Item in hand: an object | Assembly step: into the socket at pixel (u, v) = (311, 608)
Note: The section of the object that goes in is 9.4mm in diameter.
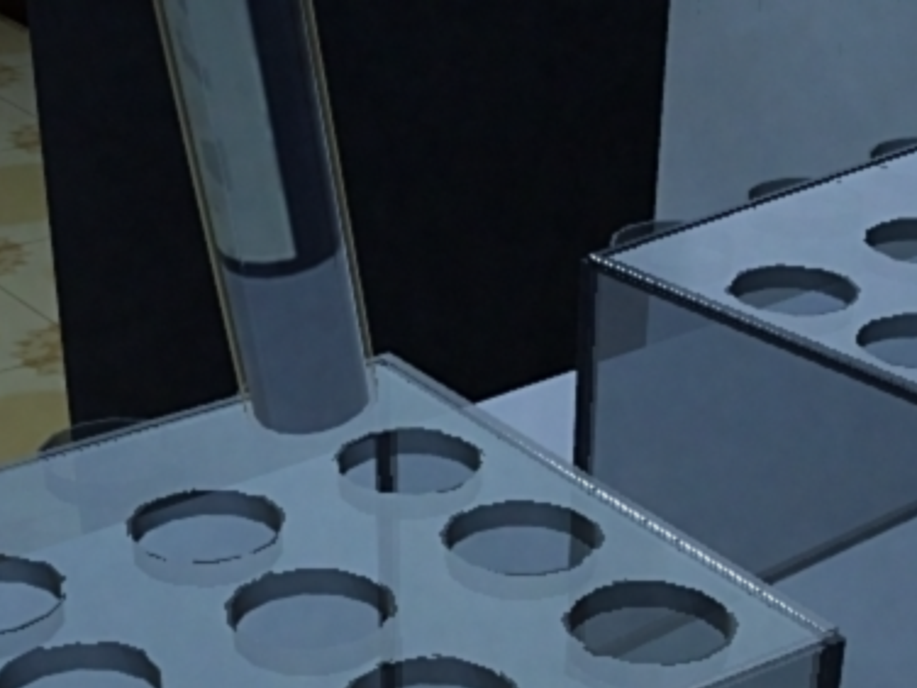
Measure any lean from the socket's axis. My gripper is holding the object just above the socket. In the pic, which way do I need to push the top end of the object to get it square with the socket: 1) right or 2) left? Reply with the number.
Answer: 1
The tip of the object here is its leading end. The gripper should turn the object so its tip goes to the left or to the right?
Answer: So the tip goes to the left.
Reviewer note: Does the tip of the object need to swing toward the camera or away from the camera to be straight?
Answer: The tip needs to swing 7° toward the camera.
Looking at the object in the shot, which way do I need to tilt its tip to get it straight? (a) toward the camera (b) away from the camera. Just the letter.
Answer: a
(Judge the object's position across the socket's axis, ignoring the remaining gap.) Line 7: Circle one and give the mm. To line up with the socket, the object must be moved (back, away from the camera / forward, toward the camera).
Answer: Forward, toward the camera, 5.8 mm
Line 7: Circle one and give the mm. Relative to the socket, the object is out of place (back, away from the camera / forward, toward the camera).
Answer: Back, away from the camera, 5.8 mm
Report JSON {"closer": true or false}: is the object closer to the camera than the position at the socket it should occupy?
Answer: {"closer": false}
